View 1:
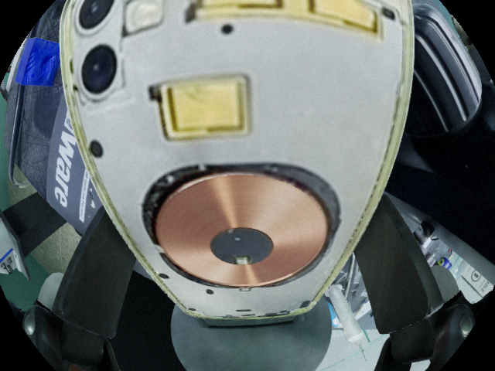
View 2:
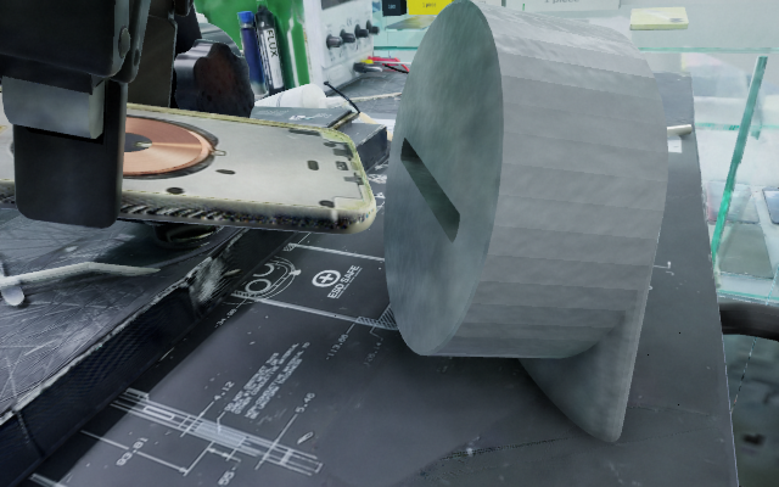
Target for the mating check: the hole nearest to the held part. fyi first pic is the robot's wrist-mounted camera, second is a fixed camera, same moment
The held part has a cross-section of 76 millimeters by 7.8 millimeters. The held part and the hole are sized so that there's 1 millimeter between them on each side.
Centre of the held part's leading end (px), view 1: (247, 314)
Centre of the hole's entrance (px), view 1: (251, 321)
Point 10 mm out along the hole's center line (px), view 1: (250, 318)
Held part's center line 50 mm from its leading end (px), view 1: (244, 280)
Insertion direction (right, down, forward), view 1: [0.03, 0.83, 0.56]
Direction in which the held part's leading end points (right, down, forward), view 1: [0.03, 0.83, 0.56]
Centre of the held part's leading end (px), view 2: (363, 175)
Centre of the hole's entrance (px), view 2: (424, 182)
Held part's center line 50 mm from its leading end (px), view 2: (209, 159)
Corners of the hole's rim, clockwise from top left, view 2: (404, 135), (461, 216), (453, 246), (399, 158)
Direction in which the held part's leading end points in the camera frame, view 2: [0.97, 0.07, 0.25]
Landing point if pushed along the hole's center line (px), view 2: (426, 182)
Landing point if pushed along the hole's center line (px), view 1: (248, 322)
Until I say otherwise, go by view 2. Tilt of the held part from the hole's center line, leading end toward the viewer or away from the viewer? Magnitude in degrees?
0°
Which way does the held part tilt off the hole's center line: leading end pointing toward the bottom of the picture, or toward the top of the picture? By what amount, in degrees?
0°
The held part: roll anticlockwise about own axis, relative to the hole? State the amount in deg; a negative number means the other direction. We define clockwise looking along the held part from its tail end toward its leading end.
-2
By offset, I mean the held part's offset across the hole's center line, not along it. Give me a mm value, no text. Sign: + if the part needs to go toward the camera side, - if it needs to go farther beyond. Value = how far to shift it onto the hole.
-1.8
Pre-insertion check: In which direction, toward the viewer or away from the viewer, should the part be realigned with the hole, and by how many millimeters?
Away from the viewer, 1.8 mm
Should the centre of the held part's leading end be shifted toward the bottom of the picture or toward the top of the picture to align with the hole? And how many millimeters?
0.0 mm
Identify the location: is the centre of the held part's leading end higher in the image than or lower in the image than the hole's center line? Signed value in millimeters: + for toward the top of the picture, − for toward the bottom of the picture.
0.0
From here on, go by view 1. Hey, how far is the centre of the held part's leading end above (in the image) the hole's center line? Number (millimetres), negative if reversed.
-0.7
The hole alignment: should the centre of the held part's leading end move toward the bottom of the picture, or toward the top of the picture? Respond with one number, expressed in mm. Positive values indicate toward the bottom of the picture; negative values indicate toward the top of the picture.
-0.7
